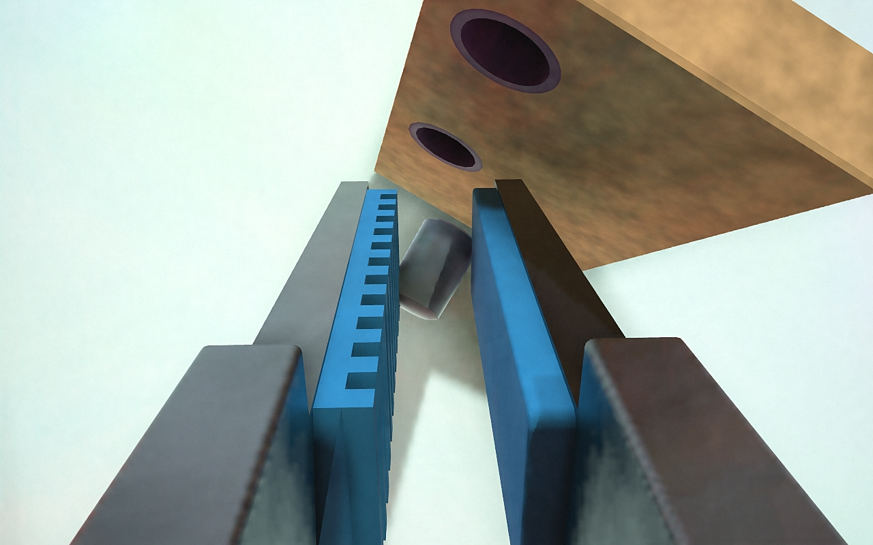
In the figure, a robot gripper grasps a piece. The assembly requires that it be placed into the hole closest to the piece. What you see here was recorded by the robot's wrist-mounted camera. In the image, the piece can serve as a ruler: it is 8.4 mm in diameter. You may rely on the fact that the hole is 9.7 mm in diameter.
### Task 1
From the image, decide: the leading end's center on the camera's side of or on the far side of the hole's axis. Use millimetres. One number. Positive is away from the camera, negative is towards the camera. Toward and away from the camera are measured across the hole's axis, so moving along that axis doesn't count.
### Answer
-2.7

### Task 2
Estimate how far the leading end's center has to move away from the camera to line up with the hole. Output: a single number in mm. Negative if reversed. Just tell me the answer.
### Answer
2.7

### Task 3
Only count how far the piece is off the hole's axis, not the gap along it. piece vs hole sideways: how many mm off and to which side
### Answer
6.7 mm, right

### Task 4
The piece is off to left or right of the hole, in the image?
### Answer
Right

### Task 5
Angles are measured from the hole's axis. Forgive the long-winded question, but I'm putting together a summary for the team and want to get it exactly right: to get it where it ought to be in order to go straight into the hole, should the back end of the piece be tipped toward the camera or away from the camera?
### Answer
Away
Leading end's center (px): (452, 232)
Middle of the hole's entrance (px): (445, 147)
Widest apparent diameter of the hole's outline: 67 px
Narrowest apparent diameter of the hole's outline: 23 px
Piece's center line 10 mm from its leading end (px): (418, 293)
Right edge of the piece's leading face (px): (479, 247)
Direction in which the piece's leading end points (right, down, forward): [0.46, -0.85, 0.24]
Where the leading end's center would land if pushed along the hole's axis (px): (489, 165)
